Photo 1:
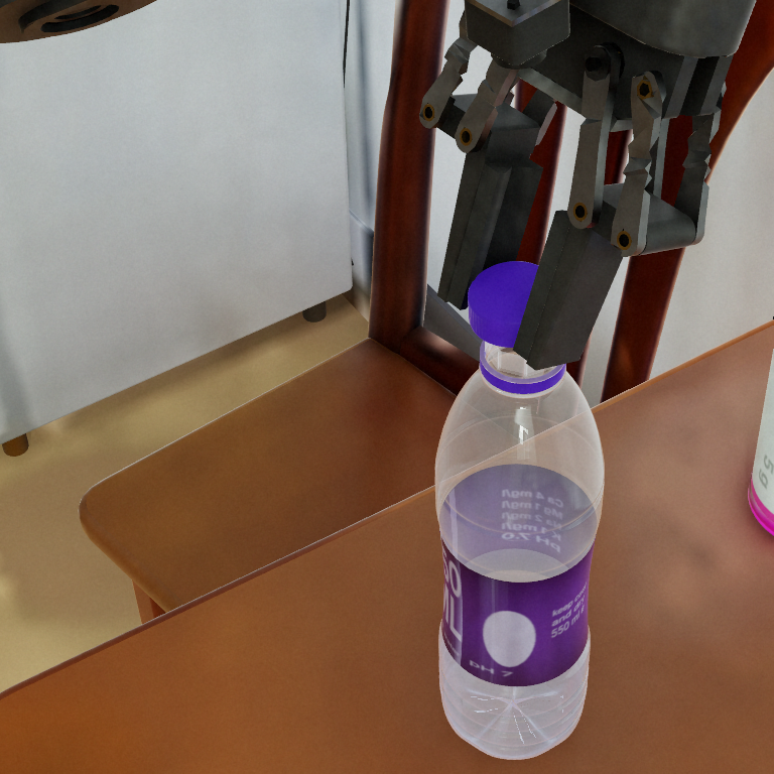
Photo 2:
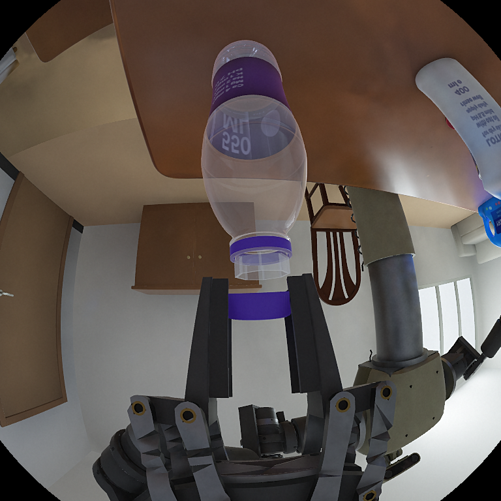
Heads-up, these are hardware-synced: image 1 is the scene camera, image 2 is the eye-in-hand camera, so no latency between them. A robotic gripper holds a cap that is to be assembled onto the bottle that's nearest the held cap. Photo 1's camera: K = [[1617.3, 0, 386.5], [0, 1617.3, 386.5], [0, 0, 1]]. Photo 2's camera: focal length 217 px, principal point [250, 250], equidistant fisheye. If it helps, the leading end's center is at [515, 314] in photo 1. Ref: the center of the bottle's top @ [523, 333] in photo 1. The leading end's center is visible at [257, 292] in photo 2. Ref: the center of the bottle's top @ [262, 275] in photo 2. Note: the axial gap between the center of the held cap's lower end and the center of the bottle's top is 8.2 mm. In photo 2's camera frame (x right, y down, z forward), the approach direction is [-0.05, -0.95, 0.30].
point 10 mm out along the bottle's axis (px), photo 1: [524, 312]
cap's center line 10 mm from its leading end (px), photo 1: [513, 294]
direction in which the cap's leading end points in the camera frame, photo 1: [0.13, 0.68, 0.72]
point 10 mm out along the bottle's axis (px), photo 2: [263, 295]
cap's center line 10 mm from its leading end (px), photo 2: [258, 312]
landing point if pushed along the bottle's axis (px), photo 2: [256, 276]
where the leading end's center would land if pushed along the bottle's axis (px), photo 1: [514, 332]
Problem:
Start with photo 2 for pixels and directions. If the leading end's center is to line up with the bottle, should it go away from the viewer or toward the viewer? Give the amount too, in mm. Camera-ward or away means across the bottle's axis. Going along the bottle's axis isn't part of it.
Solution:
toward, 1.7 mm
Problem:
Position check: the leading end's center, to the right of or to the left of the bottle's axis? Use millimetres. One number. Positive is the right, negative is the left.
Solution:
-2.8
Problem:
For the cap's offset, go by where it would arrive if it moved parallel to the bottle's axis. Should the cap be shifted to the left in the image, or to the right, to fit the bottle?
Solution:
It should be shifted to the right.
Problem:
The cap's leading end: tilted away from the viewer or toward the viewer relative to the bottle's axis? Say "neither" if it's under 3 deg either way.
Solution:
toward
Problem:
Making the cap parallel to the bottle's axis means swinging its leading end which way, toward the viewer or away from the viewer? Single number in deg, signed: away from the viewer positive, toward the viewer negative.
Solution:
6
